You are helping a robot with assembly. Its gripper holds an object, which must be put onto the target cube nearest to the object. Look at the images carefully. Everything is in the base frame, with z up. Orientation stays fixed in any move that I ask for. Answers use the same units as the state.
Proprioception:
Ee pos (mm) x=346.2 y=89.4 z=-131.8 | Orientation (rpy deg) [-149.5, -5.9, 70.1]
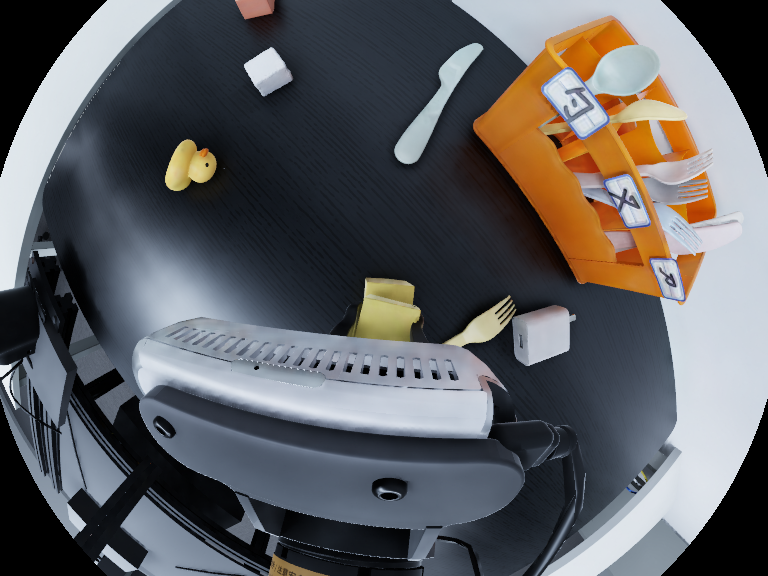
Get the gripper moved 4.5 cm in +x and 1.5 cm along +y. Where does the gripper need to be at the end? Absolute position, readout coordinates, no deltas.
x=391.2 y=104.4 z=-131.8
